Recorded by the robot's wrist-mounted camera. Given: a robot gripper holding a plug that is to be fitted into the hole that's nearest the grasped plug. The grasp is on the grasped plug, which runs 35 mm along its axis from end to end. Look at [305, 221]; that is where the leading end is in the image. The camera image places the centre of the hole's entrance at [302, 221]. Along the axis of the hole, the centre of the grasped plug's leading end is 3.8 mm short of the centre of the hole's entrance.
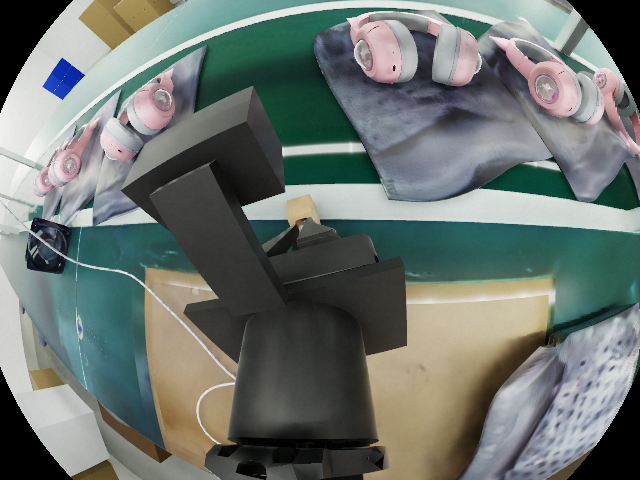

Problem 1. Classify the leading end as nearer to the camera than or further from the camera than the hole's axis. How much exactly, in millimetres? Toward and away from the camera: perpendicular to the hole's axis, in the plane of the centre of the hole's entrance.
nearer, 4 mm
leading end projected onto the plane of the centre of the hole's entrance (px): [305, 218]
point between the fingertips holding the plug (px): [304, 227]
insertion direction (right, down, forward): [-0.11, -0.70, 0.71]
